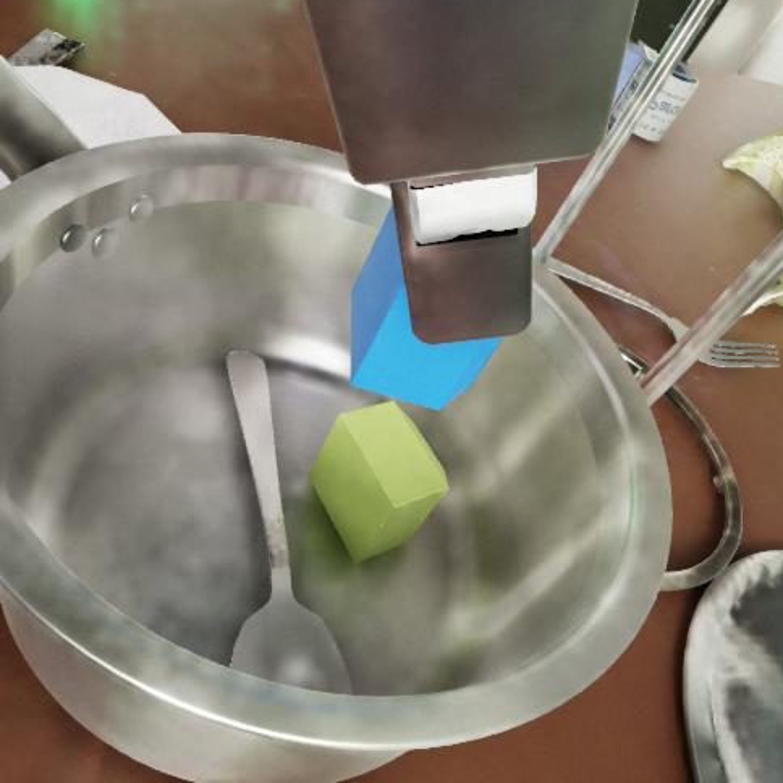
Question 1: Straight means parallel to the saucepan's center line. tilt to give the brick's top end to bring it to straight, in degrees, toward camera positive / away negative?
+6°
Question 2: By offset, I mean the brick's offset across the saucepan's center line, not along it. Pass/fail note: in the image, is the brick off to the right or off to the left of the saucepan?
Off to the right
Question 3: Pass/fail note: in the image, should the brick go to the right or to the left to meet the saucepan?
To the left
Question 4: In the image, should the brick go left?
Yes
